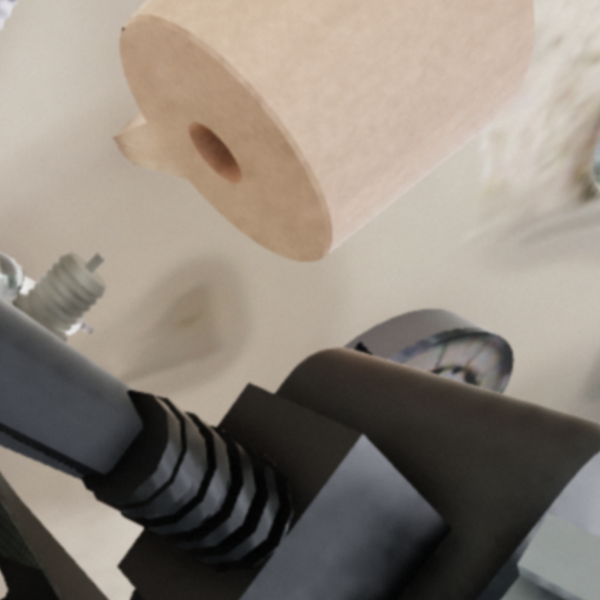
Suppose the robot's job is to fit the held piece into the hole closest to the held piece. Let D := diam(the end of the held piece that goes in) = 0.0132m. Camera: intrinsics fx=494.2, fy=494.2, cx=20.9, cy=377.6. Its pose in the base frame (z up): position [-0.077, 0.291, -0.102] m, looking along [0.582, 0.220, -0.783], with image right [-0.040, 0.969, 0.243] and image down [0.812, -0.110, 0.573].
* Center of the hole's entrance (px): [214, 153]
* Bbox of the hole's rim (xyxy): [188, 122, 241, 183]
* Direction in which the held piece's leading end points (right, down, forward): [0.65, -0.65, -0.40]
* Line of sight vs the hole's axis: 73.4°

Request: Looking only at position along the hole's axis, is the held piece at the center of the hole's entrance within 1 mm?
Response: No
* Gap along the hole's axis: 29 mm
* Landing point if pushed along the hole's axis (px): [212, 154]

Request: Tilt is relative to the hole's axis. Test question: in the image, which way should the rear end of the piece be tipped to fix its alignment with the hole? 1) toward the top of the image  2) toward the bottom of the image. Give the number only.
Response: 1

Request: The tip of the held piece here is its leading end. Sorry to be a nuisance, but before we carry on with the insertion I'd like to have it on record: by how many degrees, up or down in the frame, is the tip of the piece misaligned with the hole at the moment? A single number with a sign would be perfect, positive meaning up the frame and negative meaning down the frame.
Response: +3.9°

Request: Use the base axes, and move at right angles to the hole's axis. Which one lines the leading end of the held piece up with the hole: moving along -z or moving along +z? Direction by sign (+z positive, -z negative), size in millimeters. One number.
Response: 1

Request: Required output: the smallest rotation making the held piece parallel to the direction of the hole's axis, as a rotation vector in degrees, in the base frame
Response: [-4, -4, -8]

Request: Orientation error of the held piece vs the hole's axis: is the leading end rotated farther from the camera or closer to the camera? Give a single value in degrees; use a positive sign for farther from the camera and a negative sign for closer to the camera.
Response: -9.2

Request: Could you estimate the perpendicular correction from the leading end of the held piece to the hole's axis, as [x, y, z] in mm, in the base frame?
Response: [-0.5, -0.5, 1.5]

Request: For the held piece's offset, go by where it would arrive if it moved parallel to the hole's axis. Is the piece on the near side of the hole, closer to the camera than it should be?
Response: No
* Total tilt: 10.0°
